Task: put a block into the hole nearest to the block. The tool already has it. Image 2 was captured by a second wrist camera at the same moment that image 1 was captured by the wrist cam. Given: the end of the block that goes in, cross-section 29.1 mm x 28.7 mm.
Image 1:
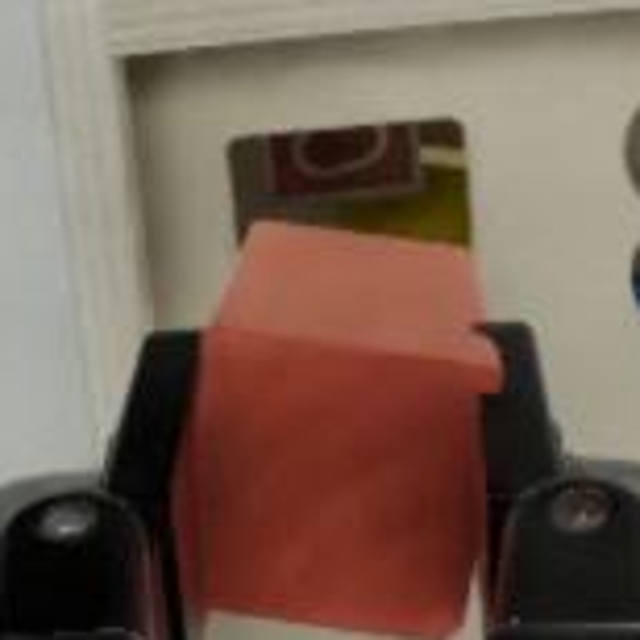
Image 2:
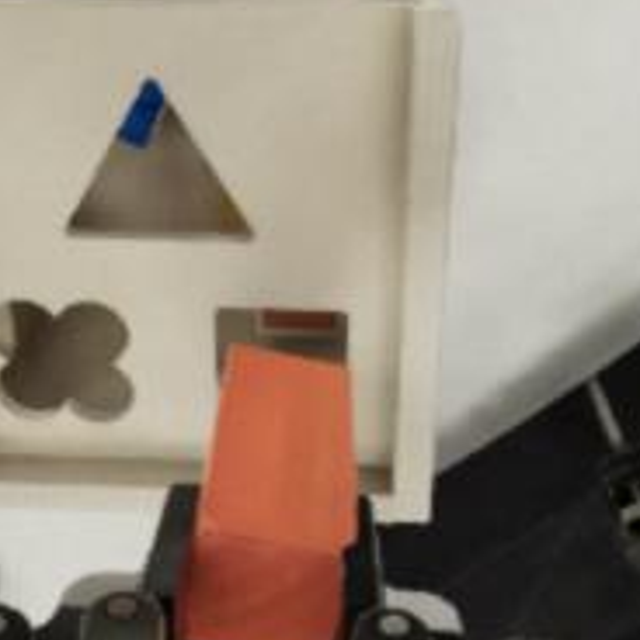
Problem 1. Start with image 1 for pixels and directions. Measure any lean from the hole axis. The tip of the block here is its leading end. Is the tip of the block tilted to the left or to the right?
The tip is tilted to the right.
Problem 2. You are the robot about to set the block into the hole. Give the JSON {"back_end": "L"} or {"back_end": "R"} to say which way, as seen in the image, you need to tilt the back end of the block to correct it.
{"back_end": "R"}
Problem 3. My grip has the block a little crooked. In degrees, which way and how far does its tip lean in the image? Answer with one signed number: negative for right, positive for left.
-2°
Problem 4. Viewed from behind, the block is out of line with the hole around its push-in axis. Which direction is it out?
Clockwise
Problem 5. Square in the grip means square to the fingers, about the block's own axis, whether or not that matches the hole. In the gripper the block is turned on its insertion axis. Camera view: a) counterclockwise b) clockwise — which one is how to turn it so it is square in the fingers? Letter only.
a
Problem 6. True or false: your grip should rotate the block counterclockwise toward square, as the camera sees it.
True
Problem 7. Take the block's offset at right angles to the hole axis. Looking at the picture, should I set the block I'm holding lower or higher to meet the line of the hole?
higher
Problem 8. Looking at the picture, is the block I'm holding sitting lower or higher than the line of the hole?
lower
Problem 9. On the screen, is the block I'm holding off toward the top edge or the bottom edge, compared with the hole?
bottom
